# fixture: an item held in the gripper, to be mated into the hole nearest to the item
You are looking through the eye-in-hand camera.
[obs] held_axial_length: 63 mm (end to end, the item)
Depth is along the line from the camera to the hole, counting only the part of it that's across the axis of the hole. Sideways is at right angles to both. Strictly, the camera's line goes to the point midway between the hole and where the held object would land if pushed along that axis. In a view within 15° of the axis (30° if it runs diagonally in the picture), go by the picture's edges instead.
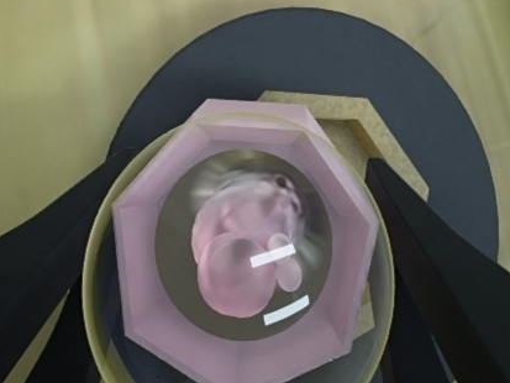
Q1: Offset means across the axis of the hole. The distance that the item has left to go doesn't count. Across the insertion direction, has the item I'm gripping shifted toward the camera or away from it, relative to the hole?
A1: It has shifted toward the camera.
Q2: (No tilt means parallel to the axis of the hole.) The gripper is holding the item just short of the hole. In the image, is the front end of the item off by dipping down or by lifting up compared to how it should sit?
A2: up
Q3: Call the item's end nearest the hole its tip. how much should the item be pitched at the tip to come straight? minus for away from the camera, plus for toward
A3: +13°
